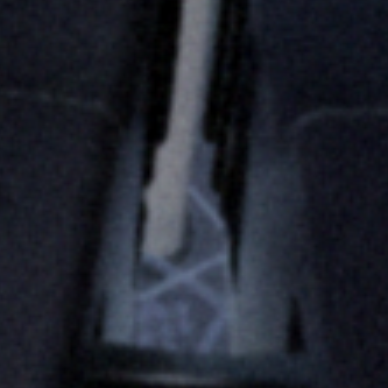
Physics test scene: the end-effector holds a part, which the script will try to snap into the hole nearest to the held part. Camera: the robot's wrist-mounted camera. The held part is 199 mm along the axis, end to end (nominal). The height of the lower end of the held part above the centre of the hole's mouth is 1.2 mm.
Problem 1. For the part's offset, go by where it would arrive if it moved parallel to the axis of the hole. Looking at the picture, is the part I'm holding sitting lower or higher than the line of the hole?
lower
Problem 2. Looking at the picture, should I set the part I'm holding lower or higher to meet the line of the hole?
higher
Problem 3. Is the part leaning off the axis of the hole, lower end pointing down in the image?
yes
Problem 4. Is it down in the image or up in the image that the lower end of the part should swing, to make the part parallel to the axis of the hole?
up
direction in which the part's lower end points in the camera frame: [-0.04, 0.48, 0.88]
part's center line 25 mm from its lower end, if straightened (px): (166, 219)
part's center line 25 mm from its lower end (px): (166, 165)
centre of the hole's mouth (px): (158, 224)
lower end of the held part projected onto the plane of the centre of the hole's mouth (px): (159, 232)
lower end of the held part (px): (159, 232)
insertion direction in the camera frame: [-0.04, 0.25, 0.97]
